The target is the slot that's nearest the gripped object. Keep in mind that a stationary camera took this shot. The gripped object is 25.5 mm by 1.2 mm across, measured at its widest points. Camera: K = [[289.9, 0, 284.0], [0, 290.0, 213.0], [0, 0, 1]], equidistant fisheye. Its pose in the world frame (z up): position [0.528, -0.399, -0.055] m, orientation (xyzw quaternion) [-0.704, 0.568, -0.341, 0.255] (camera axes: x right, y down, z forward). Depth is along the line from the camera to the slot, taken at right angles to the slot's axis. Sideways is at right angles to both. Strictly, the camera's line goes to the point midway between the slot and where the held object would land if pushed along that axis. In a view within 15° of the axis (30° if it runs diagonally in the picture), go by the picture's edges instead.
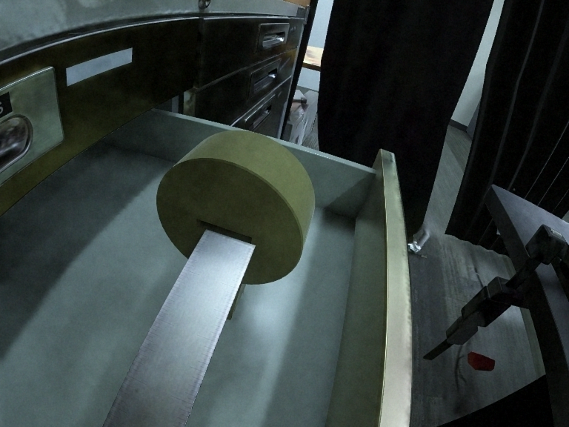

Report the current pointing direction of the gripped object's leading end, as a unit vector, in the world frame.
[0.99, -0.10, 0.04]
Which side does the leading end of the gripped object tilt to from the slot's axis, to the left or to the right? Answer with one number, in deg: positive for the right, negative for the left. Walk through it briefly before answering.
Leading end at [230, 237]
50 mm back along its center line: [186, 328]
If it were straight, that would be at [181, 324]
The difference has a component of 6.5 px to the right
At about 2.68 px/mm, that's 6.5 / 2.68 = 2.4 mm
Its tail end leans asin(2.4 / 50) = 3° that way, so its leading end points to the left
So: -3
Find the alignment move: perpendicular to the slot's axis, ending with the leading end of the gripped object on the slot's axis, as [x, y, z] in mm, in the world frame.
[0.7, 5.1, -1.3]
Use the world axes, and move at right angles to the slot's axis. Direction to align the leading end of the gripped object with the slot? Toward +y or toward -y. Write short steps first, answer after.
Move to the right ≈ -4.5 mm, along [-0.13, -0.94, -0.31]
Move further from the camera ≈ 2.9 mm, along [0.04, 0.31, -0.95]
y: -4.5 × -0.94 + 2.9 × 0.31 = 5.1 mm
So: +y
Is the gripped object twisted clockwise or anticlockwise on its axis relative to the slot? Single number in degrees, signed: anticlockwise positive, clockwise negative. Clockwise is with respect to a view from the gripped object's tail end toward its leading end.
-2
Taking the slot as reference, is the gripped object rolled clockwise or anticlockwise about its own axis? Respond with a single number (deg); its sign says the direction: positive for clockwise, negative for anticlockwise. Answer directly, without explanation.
2
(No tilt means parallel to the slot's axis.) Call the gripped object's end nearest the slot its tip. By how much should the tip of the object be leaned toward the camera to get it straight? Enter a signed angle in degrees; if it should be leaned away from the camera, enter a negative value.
-2°
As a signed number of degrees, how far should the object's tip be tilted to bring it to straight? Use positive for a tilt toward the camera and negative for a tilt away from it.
-2°
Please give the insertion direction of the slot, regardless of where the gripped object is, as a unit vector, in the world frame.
[0.99, -0.13, 0.00]
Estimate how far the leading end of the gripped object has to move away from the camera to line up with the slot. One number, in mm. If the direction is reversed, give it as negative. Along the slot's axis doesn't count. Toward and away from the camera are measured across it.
2.9
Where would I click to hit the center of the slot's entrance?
[223, 231]
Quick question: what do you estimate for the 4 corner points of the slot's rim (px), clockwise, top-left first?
[196, 218], [252, 237], [250, 244], [196, 226]
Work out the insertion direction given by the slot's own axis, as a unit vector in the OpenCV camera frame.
[0.25, -0.59, 0.77]
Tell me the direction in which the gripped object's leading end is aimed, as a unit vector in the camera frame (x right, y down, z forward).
[0.22, -0.63, 0.74]
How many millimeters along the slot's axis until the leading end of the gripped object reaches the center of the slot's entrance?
3.4 mm
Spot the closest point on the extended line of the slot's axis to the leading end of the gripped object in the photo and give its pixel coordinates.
[220, 236]
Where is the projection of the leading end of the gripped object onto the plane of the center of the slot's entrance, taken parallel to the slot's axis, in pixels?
[233, 233]
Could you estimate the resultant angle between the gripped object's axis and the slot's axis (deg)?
3°
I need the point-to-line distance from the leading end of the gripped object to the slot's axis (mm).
5.4 mm
